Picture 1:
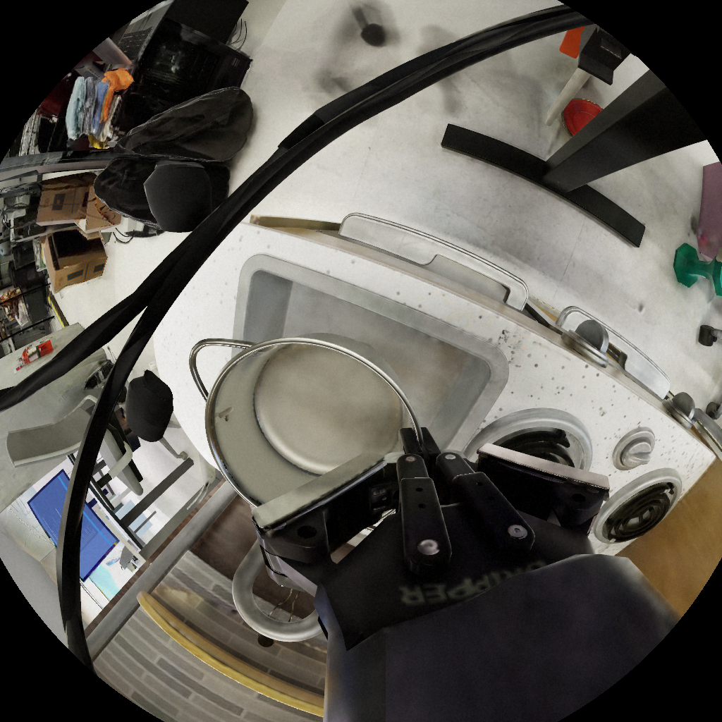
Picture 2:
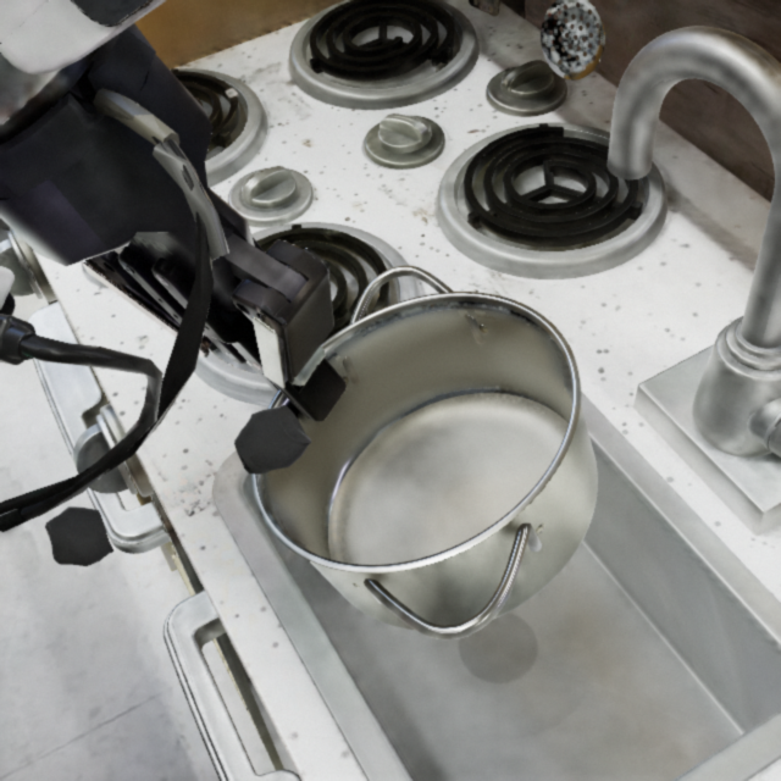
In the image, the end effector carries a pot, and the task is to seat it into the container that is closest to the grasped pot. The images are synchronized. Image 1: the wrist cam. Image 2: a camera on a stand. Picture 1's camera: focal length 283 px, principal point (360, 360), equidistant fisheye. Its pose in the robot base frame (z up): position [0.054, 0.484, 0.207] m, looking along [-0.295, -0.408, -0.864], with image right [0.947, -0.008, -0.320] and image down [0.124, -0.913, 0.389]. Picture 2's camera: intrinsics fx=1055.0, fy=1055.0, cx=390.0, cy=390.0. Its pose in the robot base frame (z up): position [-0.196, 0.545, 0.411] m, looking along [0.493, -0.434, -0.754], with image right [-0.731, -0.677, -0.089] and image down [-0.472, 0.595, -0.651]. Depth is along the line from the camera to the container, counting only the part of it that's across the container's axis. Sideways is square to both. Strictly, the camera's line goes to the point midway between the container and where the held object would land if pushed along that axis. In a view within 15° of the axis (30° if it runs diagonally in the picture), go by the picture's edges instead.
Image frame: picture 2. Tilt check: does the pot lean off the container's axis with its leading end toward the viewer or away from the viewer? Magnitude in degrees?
1 deg toward

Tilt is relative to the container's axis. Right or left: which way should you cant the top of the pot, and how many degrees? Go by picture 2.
Right, 16 degrees

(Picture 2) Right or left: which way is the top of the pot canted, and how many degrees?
Left, 16 degrees
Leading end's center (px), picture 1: (327, 410)
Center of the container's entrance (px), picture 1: (338, 387)
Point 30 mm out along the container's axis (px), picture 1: (324, 404)
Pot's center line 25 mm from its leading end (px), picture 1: (319, 425)
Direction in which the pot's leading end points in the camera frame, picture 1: [0.10, -0.24, 0.96]
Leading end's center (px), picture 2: (459, 509)
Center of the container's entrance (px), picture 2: (496, 571)
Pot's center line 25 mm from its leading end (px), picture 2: (439, 474)
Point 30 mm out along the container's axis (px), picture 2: (495, 534)
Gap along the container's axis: 48.5 mm
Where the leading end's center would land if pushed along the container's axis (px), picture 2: (463, 571)
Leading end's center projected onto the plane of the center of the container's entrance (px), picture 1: (350, 380)
